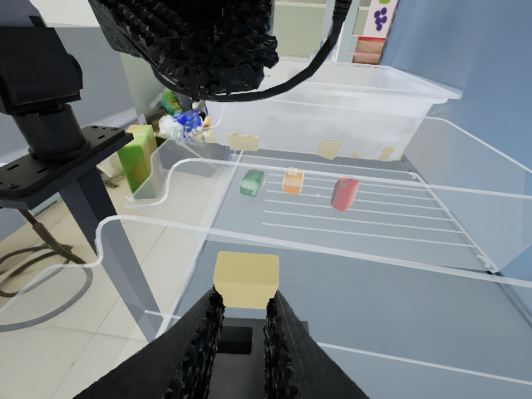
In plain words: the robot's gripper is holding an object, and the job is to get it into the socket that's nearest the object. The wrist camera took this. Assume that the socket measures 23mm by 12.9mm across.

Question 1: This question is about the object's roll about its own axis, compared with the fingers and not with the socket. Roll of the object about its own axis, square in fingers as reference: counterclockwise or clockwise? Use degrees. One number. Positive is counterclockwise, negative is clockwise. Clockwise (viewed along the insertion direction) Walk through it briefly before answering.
Across its bottom, its midline runs from (222, 293) to (270, 296)
Square in the fingers, that would run from (222, 293) to (270, 296)
So it's rolled about 0°
Answer: 0
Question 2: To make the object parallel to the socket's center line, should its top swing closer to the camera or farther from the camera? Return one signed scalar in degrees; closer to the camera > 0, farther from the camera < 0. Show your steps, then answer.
If it were straight, the object would be seen about 31° from end-on
It's seen about 15° from end-on
Its top leans 31 - 15 = 16° closer to the camera, so its bottom points farther from the camera
Answer: -16
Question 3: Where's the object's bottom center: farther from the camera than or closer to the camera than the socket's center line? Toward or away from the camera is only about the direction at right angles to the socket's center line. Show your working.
Bottom at (246, 295), socket at (229, 339)
Gap along the axis ≈ 33.7 mm
Pushed straight in, it lands at (246, 330)
Its miss has a component of 6.2 px farther from the camera
Scale that way ≈ 2.06 px/mm
Offset = 6.2 / 2.06 = 3.0 mm
Answer: Farther
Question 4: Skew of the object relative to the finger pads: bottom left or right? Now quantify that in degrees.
Right, 1°
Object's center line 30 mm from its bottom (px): (247, 269)
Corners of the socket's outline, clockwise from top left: (209, 325), (252, 327), (251, 354), (203, 352)
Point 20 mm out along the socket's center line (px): (227, 320)
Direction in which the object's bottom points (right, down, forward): [-0.07, 0.61, 0.79]
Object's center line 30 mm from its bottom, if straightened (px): (246, 249)
